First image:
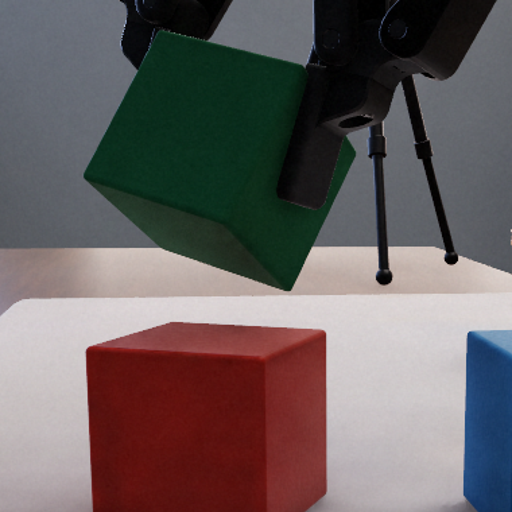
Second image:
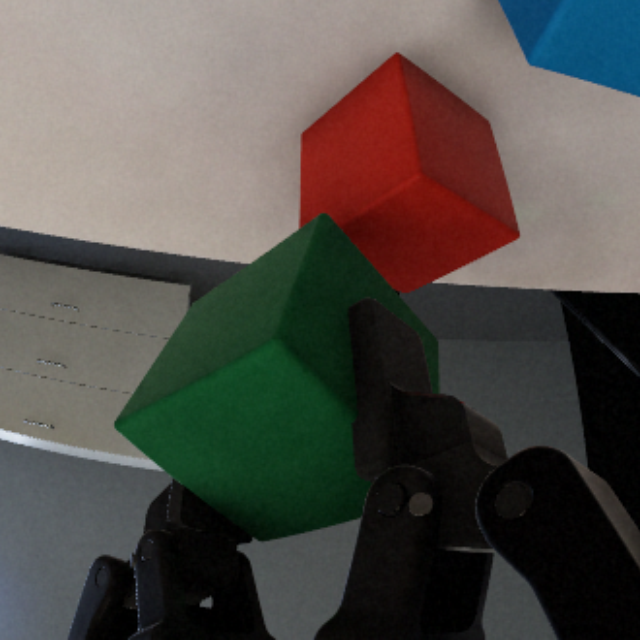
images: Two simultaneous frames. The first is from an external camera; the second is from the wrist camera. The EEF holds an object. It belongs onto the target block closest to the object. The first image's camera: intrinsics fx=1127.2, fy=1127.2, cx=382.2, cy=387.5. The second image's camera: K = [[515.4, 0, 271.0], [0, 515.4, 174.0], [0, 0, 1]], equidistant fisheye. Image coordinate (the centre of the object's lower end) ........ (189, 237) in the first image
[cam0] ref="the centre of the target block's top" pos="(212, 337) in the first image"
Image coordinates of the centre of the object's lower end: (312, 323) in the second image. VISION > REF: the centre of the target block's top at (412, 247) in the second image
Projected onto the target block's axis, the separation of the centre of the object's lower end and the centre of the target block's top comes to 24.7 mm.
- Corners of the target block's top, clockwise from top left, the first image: (82, 346), (170, 320), (328, 328), (263, 357)
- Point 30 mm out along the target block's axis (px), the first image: (209, 225)
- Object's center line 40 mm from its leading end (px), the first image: (248, 120)
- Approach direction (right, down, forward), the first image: [-0.01, 0.98, 0.20]
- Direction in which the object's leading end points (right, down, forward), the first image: [-0.41, 0.90, -0.18]
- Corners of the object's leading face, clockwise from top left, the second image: (191, 302), (325, 208), (440, 340), (301, 409)
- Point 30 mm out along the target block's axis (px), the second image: (421, 342)
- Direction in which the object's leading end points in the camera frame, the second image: [0.24, -0.35, 0.90]
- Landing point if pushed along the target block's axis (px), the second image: (313, 245)
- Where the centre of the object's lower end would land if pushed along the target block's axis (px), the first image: (191, 322)
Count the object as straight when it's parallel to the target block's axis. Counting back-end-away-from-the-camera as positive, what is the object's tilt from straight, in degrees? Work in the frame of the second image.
-32 degrees
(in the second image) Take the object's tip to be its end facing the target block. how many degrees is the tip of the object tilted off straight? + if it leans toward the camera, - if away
-32°
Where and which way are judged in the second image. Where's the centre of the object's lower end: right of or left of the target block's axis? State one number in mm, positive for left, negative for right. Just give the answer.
+29.3
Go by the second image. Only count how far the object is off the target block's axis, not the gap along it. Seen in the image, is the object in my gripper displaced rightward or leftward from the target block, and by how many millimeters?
Leftward, 29.3 mm
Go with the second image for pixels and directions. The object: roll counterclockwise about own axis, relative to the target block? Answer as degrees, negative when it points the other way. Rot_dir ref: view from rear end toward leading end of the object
-7
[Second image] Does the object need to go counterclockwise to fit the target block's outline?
Yes
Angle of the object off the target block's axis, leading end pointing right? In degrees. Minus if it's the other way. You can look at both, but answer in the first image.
-27
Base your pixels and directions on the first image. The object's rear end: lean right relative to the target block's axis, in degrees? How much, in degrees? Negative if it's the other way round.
+27
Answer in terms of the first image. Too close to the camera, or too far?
Too far.
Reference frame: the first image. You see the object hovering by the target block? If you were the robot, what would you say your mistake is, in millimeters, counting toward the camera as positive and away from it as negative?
-29.1 mm
